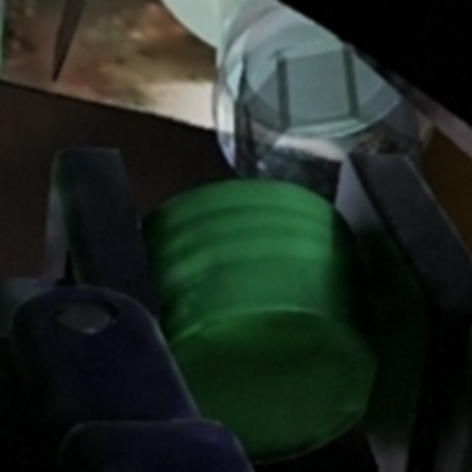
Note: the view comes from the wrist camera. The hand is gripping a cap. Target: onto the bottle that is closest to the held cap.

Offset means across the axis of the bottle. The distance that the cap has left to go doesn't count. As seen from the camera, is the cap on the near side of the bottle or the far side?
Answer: far
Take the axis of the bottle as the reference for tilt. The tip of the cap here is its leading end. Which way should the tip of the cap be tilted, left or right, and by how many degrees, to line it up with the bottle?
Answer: Right, 6 degrees
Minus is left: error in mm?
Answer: -10.8 mm
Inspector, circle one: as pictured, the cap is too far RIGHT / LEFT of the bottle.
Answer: Left
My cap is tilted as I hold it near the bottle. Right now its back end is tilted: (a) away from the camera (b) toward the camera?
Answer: a
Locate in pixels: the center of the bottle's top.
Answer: [332, 188]
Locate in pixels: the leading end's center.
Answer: [233, 261]
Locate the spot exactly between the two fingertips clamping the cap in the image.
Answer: [226, 237]
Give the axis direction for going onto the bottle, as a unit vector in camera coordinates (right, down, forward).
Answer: [0.10, -0.60, 0.79]
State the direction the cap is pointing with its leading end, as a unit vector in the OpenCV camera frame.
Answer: [-0.03, -0.72, 0.70]
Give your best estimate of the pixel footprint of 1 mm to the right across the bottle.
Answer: 9.4
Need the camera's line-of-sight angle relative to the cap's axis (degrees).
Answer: 48 degrees
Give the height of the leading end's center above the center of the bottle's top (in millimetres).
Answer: 10.2 mm
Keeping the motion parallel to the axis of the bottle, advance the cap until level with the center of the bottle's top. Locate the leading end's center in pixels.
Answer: [232, 204]
